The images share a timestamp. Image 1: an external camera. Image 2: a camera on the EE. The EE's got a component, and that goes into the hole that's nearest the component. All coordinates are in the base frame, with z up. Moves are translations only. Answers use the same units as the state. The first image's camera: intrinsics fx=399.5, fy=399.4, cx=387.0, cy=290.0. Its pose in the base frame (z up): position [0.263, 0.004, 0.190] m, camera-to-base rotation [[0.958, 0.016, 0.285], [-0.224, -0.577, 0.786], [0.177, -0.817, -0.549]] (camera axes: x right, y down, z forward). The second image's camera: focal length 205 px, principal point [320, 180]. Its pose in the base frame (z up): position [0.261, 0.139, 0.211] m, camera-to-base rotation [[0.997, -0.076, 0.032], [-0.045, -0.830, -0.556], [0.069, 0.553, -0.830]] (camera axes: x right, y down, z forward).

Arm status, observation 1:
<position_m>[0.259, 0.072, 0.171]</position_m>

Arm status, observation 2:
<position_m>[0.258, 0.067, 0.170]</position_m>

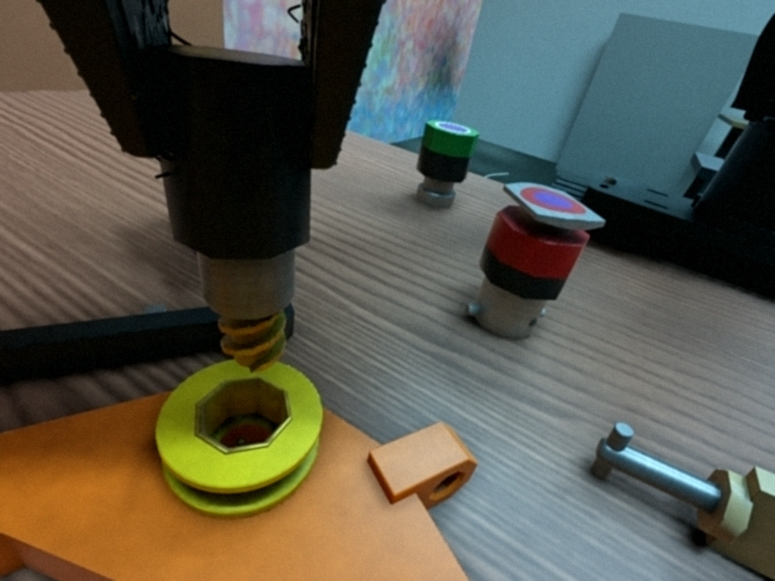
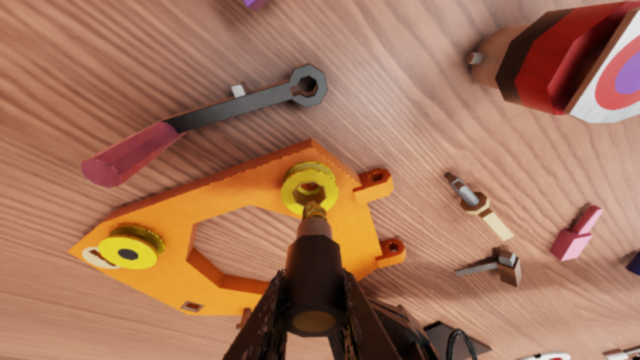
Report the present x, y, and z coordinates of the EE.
[0.258, 0.067, 0.170]
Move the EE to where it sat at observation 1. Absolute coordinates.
[0.259, 0.072, 0.171]
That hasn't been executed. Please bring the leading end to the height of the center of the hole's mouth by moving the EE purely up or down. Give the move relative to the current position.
[0.000, 0.000, -0.015]
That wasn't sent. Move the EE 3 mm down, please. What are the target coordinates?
[0.258, 0.067, 0.167]
